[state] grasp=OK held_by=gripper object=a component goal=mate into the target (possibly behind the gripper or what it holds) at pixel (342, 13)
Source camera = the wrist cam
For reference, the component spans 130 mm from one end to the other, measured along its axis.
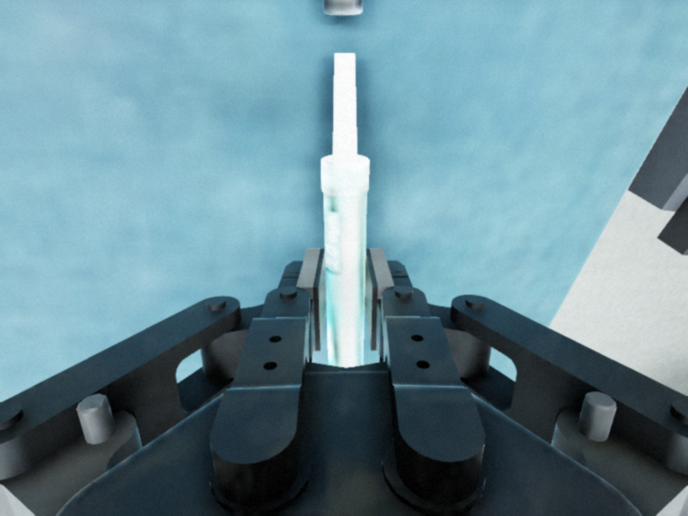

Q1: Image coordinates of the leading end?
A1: (344, 53)

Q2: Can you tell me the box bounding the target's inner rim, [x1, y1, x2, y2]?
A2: [326, 11, 359, 15]

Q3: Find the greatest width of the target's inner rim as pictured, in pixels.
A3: 33 px

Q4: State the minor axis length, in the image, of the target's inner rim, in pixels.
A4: 4 px

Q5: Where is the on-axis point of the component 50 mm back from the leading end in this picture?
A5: (345, 214)

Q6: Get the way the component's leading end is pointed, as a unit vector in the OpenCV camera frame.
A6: [0.00, -0.89, -0.45]

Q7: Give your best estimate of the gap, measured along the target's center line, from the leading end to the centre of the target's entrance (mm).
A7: 10 mm

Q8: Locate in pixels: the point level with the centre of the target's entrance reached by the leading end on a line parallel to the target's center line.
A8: (344, 14)

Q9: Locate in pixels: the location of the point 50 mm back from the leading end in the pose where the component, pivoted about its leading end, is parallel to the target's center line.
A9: (344, 205)

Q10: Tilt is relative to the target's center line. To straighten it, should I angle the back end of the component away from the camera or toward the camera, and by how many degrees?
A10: Away from the camera, 9 degrees

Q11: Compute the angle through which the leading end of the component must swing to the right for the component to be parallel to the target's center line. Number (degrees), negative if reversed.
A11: 0

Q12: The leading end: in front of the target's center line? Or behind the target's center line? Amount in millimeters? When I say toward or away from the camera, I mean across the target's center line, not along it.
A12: Can't tell exactly from this view: probably between 11 mm in front and 1 mm behind. A closer look or another angle would help.
